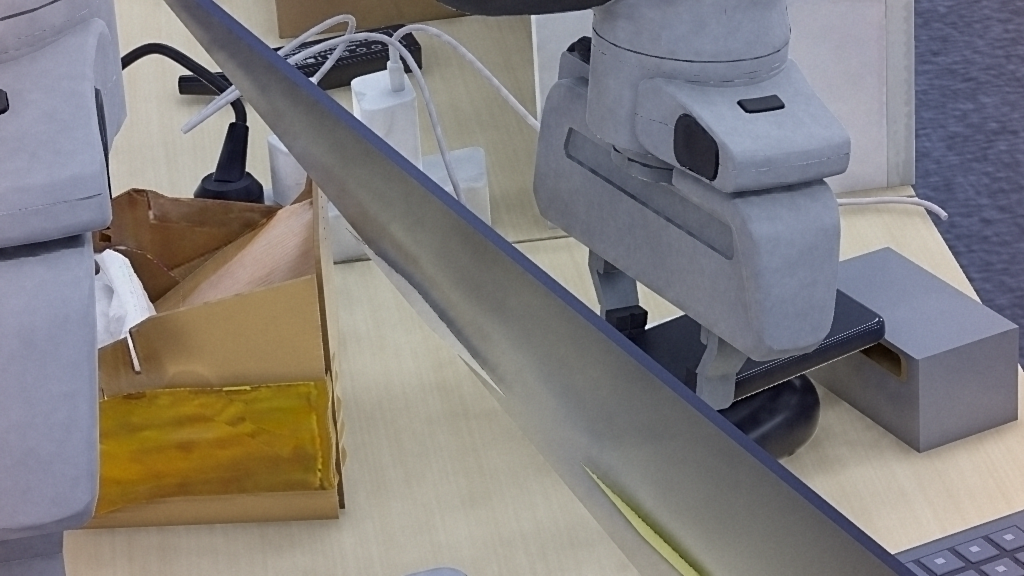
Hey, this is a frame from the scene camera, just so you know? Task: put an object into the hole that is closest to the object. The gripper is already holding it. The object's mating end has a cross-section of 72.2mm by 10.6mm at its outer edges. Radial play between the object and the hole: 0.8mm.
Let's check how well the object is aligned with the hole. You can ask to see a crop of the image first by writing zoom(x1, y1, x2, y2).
zoom(560, 70, 940, 450)
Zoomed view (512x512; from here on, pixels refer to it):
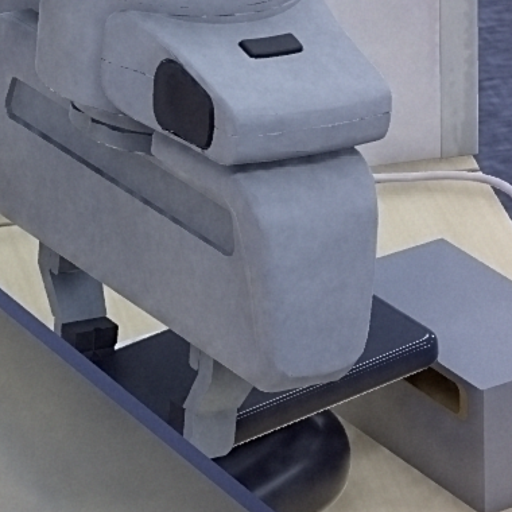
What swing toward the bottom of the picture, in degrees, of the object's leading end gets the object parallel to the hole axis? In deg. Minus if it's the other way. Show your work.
Leading end at (388, 310)
50 mm back along its center line: (272, 357)
If it were straight, that would be at (269, 348)
The difference has a component of 9.5 px toward the bottom of the picture
At about 2.86 px/mm, that's 9.5 / 2.86 = 3.3 mm
Its rear end leans asin(3.3 / 50) = 4° that way, so its leading end points toward the top of the picture
So: 4
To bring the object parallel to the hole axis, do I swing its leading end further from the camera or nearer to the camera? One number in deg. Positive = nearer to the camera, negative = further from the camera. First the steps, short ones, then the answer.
If it were straight, the object would be seen about 60° from end-on
It's seen about 61° from end-on
Its rear end leans 61 - 60 = 1° further from the camera, so its leading end points nearer to the camera
So: -1
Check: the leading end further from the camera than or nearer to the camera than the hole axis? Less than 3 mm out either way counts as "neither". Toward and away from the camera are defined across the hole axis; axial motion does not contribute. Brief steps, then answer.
Leading end at (388, 310), hole at (400, 361)
Gap along the axis ≈ 2.8 mm
Pushed straight in, it lands at (395, 308)
Its miss has a component of 11.7 px nearer to the camera
Scale that way ≈ 1.39 px/mm
Offset = 11.7 / 1.39 = 8.4 mm
So: Nearer
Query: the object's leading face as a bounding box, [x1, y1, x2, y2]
[337, 270, 441, 352]
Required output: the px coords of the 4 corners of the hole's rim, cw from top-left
(342, 308), (459, 385), (460, 417), (343, 338)
